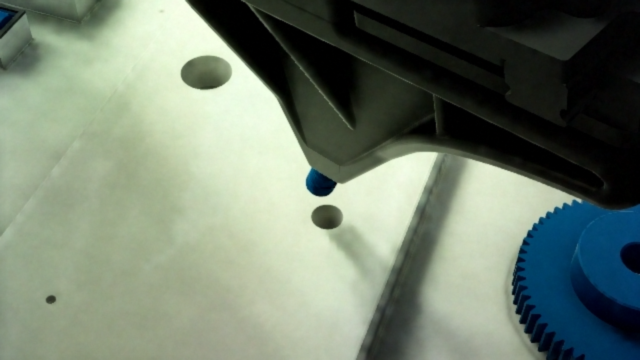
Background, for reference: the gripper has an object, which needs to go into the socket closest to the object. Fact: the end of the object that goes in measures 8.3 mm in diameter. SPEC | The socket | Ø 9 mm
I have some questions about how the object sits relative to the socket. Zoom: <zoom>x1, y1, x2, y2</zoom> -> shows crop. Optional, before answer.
<zoom>270, 140, 380, 250</zoom>
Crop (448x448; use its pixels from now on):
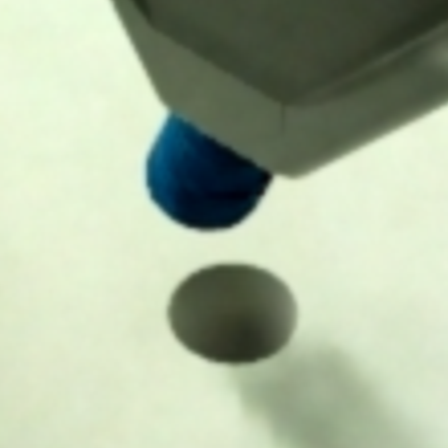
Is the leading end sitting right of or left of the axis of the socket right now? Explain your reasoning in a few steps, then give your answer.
Leading end at (203, 178), socket at (233, 312)
Gap along the axis ≈ 10.9 mm
Pushed straight in, it lands at (201, 281)
Its miss has a component of 33.2 px left
Scale that way ≈ 14.23 px/mm
Offset = 33.2 / 14.23 = 2.3 mm
Answer: Left
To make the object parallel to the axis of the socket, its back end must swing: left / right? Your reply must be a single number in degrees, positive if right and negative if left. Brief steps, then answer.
Leading end at (203, 178)
10 mm back along its center line: (238, 115)
If it were straight, that would be at (205, 78)
The difference has a component of 33.8 px right
At about 15.12 px/mm, that's 33.8 / 15.12 = 2.2 mm
Its back end leans asin(2.2 / 10) = 13° that way, so its leading end points left
Answer: -13
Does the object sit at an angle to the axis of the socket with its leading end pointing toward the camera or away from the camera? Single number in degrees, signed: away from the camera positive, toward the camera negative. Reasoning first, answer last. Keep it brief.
Leading end at (203, 178)
10 mm back along its center line: (238, 115)
If it were straight, that would be at (205, 78)
The difference has a component of 29.9 px toward the camera
At about 11.07 px/mm, that's 29.9 / 11.07 = 2.7 mm
Its back end leans asin(2.7 / 10) = 16° that way, so its leading end points away from the camera
Answer: 16
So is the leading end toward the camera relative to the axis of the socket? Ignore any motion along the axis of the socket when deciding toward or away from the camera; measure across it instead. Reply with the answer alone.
No
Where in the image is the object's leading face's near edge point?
(198, 233)
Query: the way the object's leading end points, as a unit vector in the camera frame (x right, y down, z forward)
[-0.23, 0.42, 0.88]
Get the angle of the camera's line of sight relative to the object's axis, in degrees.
28
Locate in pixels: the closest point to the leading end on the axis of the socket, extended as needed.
(236, 209)
